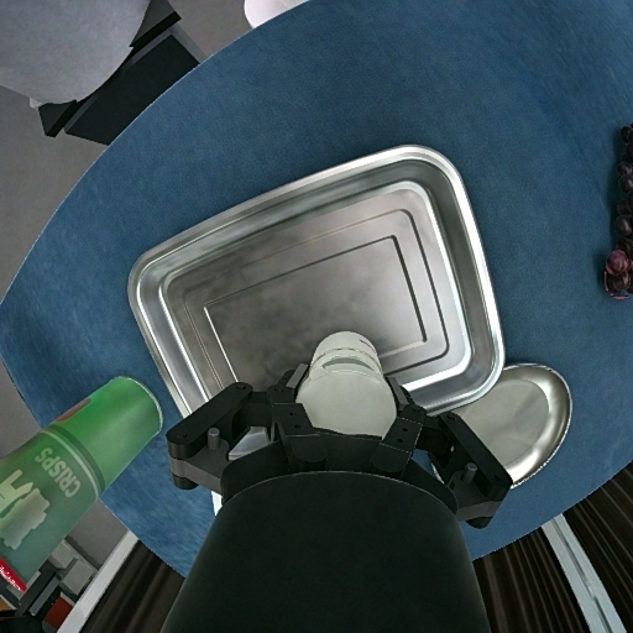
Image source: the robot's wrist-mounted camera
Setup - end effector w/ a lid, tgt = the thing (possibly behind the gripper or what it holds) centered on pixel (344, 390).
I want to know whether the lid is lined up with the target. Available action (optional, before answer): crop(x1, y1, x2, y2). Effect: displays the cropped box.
crop(280, 330, 420, 470)
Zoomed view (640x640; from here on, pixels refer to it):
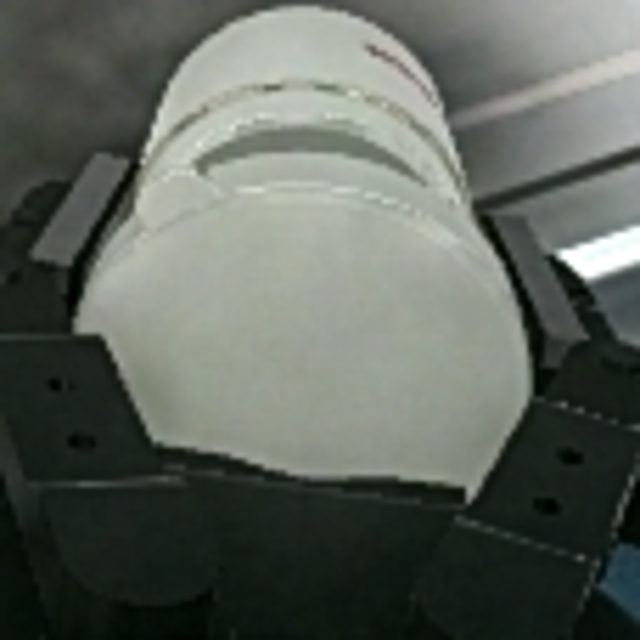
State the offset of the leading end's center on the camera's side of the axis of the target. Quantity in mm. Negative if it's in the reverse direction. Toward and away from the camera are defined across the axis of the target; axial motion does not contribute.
-2.0
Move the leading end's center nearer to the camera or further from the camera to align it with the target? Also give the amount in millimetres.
2.0 mm nearer
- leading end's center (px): (297, 359)
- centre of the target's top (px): (297, 278)
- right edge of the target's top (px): (474, 280)
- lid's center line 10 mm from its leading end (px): (296, 403)
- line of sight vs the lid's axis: 30°
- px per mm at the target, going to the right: 7.8
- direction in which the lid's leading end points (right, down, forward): [0.10, -0.23, 0.97]
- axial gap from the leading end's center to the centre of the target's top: 16.9 mm
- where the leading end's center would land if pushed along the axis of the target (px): (299, 292)
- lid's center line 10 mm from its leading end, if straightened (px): (296, 403)
